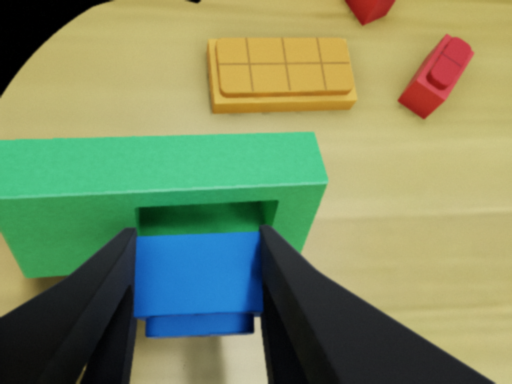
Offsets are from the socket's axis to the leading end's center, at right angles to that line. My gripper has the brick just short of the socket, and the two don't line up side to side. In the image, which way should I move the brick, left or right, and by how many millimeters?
Right, 2.1 mm
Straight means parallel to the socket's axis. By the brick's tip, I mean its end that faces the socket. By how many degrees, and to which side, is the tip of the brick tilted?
5° to the right
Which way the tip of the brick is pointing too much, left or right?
It points too much to the right.
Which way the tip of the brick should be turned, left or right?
It should be turned to the left.
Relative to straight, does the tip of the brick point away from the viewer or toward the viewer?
toward
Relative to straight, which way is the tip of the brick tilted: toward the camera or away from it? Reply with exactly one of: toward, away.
toward
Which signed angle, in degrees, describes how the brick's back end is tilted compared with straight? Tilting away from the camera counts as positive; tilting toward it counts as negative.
+17°
